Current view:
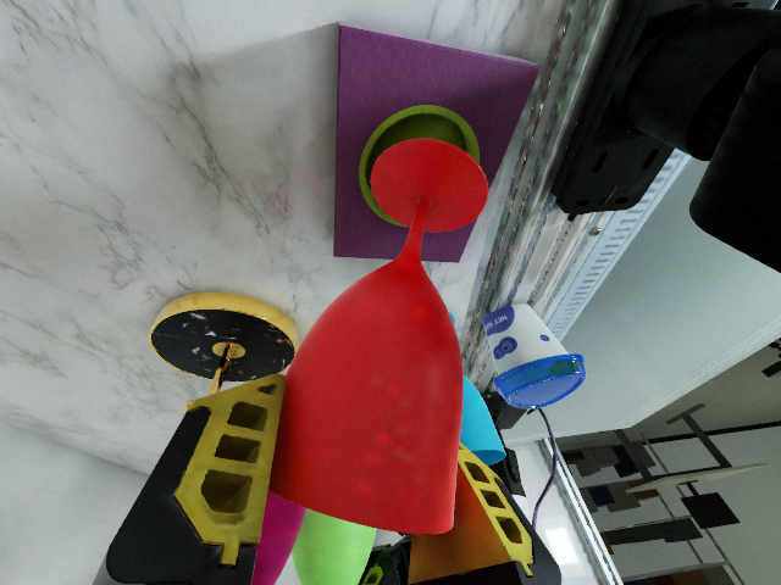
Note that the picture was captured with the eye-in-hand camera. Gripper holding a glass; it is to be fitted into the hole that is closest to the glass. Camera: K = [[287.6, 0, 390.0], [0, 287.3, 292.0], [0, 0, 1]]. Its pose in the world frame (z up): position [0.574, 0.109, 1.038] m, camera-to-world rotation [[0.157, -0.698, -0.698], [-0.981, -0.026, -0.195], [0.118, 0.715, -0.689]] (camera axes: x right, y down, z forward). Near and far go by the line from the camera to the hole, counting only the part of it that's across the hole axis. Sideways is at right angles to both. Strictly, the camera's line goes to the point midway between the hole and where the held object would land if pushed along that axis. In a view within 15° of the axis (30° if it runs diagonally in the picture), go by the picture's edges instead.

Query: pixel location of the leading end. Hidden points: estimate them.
(427, 192)
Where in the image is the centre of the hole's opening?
(419, 175)
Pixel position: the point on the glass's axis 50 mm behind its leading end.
(410, 254)
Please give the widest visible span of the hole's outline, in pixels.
116 px
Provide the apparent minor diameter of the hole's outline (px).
102 px
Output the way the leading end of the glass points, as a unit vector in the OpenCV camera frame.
[0.25, -0.87, 0.42]
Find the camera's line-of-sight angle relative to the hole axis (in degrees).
27°
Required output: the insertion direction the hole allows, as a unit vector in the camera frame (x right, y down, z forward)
[-0.12, -0.72, 0.69]
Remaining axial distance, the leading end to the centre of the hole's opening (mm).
27 mm
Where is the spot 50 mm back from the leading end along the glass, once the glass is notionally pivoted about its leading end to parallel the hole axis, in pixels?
(446, 236)
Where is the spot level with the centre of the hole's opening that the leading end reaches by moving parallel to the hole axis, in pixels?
(419, 174)
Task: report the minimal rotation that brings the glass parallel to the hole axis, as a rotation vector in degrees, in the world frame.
[18, 21, 0]
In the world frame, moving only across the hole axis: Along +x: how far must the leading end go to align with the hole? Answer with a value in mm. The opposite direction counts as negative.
-1
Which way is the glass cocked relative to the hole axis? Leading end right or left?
Right
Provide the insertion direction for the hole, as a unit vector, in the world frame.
[0.00, 0.00, -1.00]
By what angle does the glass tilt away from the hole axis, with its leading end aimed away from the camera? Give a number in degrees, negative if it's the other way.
-7
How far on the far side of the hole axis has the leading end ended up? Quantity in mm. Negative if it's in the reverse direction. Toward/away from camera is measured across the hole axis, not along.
-1
